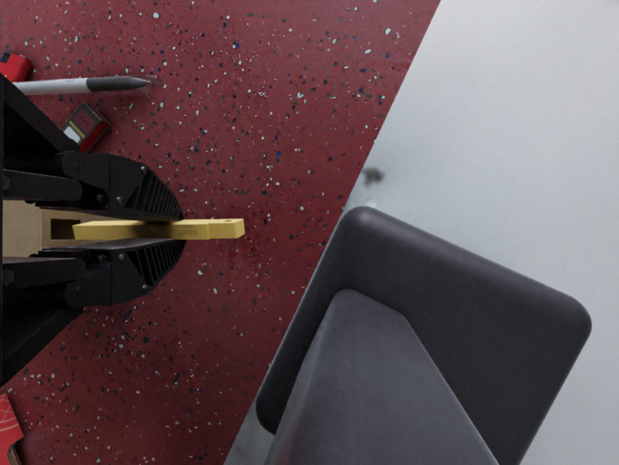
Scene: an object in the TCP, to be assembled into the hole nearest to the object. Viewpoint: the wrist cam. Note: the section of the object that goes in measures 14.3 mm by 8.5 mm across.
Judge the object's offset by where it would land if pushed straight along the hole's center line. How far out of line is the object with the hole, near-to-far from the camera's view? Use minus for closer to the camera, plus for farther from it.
-1.7 mm

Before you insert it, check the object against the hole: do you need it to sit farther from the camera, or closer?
Farther
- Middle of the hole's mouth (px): [66, 229]

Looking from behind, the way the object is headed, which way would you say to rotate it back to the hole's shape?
Clockwise.

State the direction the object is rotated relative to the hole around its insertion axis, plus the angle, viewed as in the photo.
counterclockwise, 13°
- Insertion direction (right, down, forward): [-0.99, 0.00, 0.14]

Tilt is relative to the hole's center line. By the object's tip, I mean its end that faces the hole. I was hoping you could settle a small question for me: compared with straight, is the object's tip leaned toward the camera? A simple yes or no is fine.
No
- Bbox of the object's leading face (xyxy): [71, 221, 95, 239]
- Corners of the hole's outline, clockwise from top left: [50, 218], [80, 219], [80, 239], [50, 240]

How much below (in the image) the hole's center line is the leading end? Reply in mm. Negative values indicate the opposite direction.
0.3
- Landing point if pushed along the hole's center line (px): [63, 230]

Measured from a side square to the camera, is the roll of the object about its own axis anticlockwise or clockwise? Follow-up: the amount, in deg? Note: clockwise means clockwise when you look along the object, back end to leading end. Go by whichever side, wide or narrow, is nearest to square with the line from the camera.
12° anticlockwise
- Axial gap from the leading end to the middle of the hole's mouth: 14.4 mm
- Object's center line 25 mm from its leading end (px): [118, 229]
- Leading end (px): [84, 230]
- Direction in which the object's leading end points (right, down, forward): [-0.98, 0.01, 0.19]

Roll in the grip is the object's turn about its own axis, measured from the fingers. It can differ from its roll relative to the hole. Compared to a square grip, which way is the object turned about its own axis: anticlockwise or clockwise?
Anticlockwise
